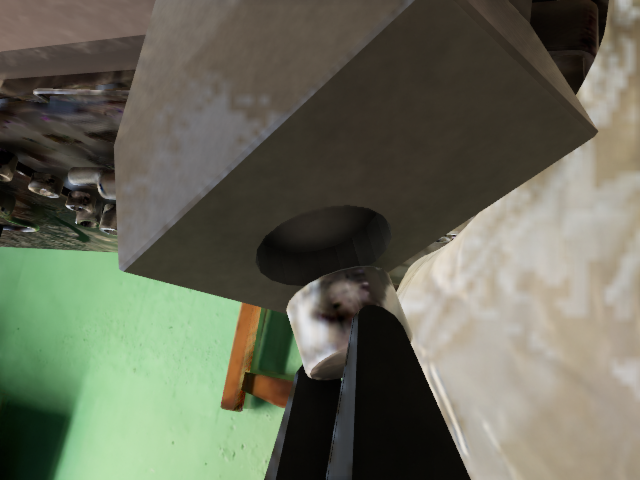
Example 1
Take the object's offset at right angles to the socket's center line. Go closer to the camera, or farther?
Closer.
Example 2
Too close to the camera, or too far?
Too far.
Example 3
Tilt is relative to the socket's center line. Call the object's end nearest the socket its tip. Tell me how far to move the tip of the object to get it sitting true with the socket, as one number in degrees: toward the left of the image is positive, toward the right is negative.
-5°
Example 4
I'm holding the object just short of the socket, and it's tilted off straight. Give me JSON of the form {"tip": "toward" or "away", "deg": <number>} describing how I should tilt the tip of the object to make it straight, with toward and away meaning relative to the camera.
{"tip": "away", "deg": 6}
